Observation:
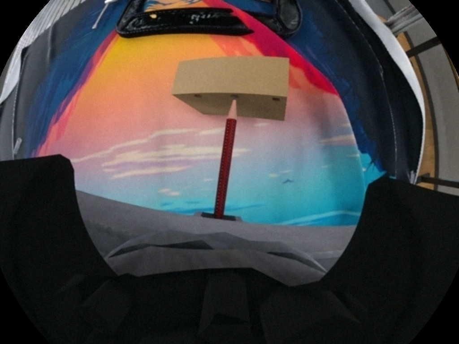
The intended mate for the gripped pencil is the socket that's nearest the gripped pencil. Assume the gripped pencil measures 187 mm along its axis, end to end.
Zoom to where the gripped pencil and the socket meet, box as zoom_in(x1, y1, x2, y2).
zoom_in(180, 60, 280, 160)
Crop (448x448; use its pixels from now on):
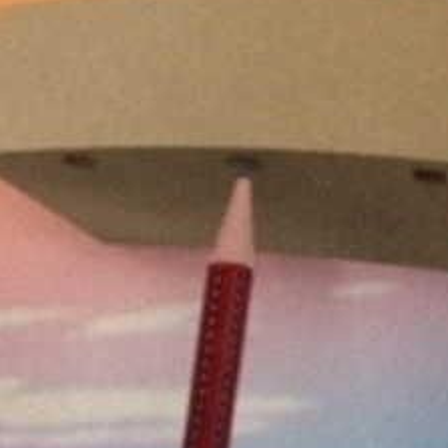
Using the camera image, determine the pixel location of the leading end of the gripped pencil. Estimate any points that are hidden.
(247, 157)
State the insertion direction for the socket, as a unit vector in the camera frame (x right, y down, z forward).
[0.14, -0.99, -0.07]
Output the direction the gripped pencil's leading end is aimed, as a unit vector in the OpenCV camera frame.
[0.14, -0.99, -0.09]
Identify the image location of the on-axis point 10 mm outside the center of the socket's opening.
(237, 216)
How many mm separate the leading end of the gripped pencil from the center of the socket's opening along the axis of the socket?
1.7 mm
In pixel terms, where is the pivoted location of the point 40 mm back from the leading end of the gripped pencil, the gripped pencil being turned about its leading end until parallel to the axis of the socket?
(211, 397)
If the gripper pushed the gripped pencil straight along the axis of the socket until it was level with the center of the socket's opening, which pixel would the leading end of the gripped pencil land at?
(248, 147)
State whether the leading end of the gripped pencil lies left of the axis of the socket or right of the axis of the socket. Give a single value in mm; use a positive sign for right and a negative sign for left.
+0.2
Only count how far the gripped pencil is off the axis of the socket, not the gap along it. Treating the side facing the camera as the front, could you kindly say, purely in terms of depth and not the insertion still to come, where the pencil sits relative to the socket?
In front of it
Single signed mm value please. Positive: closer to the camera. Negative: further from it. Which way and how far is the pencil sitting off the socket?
7.3
